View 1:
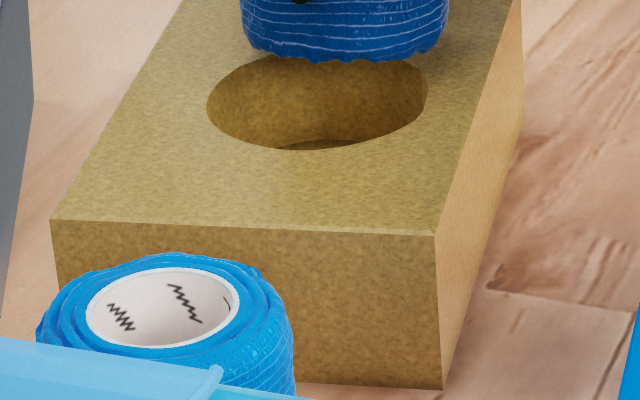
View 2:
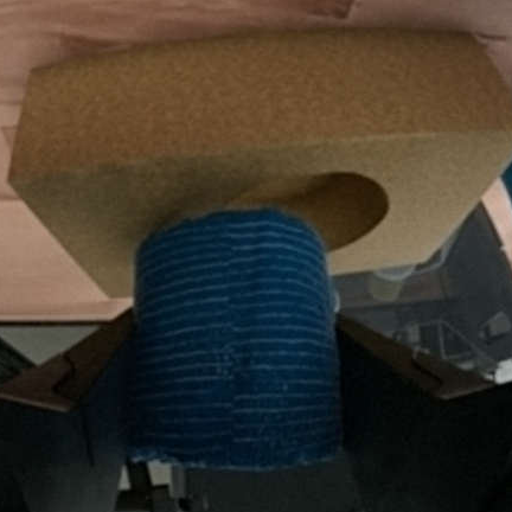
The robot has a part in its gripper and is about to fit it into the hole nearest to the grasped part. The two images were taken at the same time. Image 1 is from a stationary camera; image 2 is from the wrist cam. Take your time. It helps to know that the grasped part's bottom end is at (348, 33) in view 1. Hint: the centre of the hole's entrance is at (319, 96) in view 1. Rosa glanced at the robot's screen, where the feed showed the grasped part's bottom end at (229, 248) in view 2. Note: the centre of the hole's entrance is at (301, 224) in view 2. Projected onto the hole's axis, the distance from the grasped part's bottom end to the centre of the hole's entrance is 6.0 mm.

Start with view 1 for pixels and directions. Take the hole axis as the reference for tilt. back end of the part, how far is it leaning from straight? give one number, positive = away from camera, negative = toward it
+4°
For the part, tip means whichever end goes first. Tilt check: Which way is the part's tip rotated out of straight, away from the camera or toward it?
The tip is rotated 4° toward the camera.
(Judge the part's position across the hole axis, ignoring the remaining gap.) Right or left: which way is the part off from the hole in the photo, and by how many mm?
Right, 7.8 mm
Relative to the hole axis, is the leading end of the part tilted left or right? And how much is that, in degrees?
left, 2°
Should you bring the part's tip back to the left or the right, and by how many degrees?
The right, 2°
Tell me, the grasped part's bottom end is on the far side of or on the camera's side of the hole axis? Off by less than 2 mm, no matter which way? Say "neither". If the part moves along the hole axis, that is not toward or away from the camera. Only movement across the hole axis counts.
far side
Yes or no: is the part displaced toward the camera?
No
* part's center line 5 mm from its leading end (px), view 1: (347, 13)
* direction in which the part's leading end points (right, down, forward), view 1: [0.04, 0.91, 0.42]
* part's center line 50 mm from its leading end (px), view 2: (233, 445)
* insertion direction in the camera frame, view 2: [-0.08, -0.90, 0.43]
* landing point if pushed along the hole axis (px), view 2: (226, 228)
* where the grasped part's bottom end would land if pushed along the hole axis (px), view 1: (349, 56)
